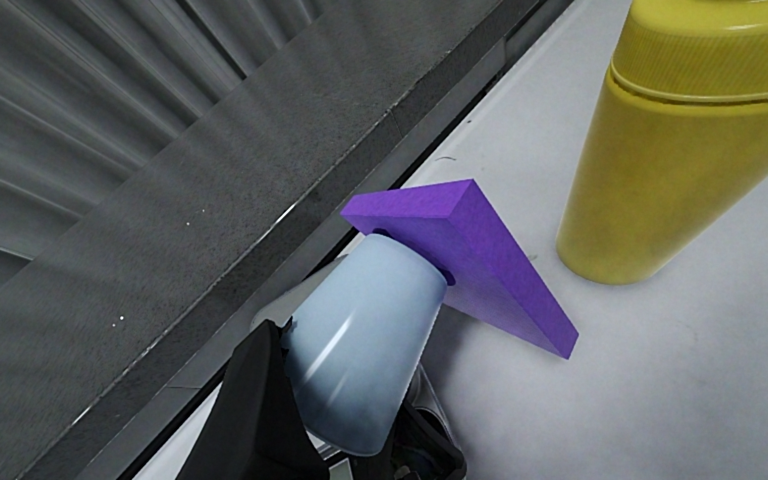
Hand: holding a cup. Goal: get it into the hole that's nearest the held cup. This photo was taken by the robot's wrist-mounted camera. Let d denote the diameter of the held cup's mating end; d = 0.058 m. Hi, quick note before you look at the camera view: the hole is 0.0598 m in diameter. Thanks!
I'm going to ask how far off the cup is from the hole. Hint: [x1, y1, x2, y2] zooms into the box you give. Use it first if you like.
[260, 140, 560, 440]
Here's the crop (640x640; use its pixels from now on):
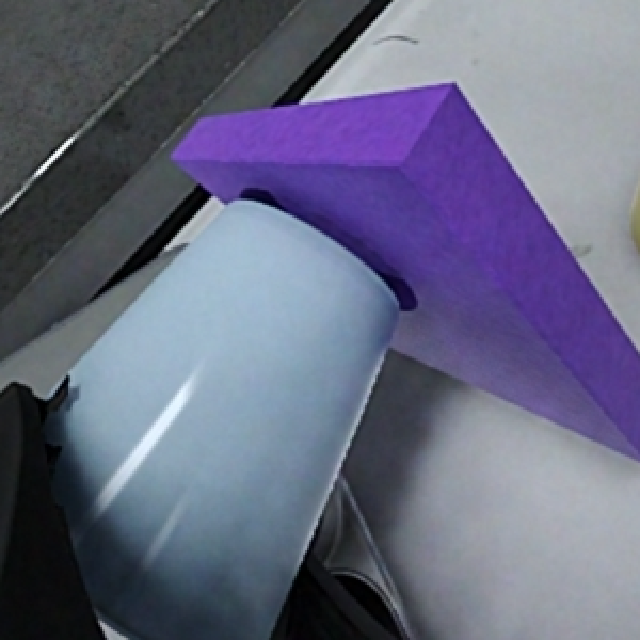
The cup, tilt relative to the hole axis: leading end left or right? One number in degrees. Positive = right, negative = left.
0
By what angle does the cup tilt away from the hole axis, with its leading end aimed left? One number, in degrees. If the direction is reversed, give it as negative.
0
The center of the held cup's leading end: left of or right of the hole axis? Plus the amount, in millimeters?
Left, 1.6 mm
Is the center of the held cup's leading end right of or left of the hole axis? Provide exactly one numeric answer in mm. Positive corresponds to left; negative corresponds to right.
1.6
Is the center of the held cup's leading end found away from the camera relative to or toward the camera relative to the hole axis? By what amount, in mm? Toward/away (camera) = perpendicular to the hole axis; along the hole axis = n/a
Hard to tell from this view: probably between 11.0 mm toward and 1.0 mm away. I'd look again from closer, or from another side.
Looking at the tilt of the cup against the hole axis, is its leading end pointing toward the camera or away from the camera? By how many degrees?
Away, 1 deg
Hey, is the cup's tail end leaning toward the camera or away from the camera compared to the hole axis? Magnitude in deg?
Toward, 1 deg
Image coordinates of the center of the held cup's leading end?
(312, 257)
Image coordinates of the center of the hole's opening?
(323, 252)
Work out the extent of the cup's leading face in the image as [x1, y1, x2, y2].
[232, 196, 402, 314]
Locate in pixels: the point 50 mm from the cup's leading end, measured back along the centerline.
(207, 418)
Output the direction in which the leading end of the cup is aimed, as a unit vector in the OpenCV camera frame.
[0.56, -0.79, 0.25]
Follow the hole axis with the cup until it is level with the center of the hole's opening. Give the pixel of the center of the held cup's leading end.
(322, 244)
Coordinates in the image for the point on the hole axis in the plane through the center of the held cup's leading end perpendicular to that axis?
(314, 265)
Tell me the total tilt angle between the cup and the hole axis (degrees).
1 deg
